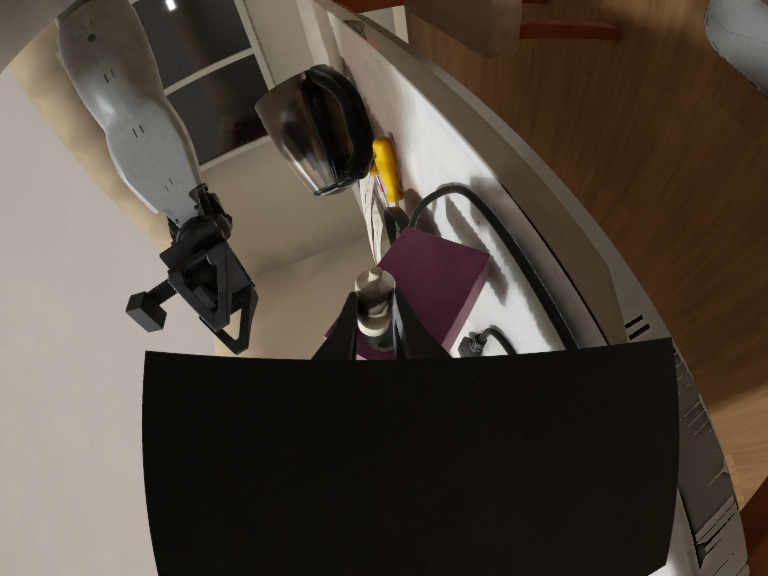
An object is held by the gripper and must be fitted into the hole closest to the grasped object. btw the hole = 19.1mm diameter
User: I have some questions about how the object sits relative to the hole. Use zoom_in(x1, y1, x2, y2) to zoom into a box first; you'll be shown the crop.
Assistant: zoom_in(320, 230, 460, 370)
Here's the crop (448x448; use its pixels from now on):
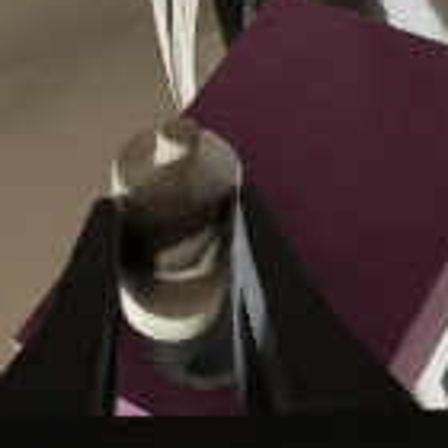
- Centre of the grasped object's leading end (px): x=170, y=305
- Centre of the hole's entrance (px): x=211, y=326
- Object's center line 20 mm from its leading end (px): x=174, y=222
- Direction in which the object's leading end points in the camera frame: [-0.06, 0.70, 0.71]
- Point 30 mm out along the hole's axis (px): x=176, y=230
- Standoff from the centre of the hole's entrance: 8.9 mm
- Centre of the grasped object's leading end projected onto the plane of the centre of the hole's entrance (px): x=180, y=330
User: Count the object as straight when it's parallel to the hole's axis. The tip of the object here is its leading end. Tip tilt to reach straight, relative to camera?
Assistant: 4° away from the camera.
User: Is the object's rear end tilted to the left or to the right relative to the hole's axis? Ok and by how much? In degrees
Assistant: Right, 15°
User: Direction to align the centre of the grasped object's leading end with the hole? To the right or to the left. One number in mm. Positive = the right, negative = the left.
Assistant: 5.1
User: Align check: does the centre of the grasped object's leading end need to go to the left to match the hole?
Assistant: No
